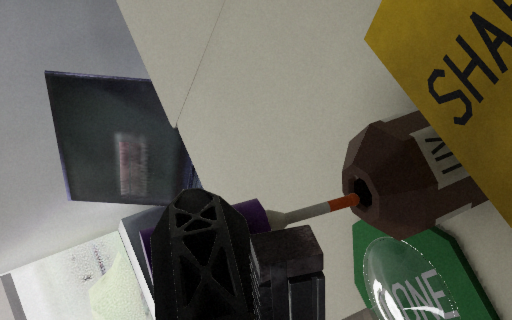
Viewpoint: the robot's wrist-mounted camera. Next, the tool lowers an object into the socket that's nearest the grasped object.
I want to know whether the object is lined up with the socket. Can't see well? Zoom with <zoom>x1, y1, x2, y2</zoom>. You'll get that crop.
<zoom>240, 100, 400, 260</zoom>
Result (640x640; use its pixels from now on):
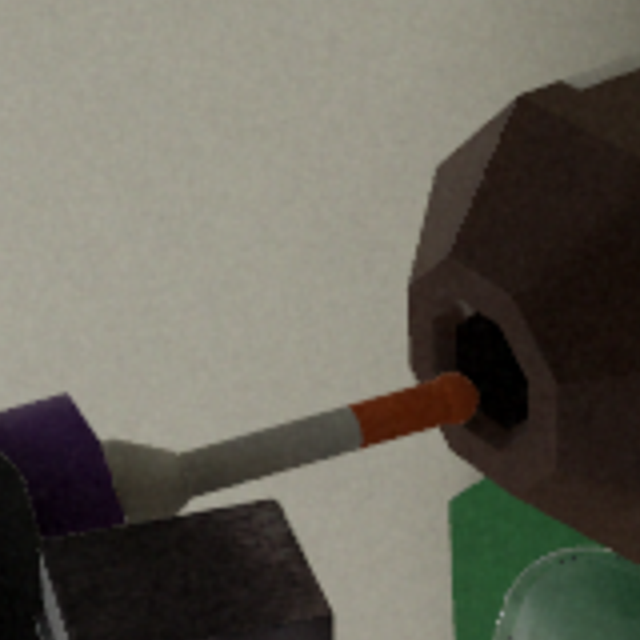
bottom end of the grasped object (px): [475, 392]
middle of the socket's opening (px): [479, 376]
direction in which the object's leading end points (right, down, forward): [0.94, -0.24, 0.25]
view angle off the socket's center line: 59°
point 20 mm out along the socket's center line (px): [303, 450]
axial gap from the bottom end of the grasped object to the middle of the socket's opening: 7.5 mm
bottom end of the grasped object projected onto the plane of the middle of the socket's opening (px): [542, 363]
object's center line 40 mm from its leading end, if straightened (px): [83, 558]
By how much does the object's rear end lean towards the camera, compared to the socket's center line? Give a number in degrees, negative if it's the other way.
-8
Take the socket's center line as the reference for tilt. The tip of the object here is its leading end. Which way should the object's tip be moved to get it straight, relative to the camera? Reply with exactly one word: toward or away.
away
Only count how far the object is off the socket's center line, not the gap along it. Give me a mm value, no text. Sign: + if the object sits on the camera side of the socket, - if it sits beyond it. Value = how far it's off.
10.6
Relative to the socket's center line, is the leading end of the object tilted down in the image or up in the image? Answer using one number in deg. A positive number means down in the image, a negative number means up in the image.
6
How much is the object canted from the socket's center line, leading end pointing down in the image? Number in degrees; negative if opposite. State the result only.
6
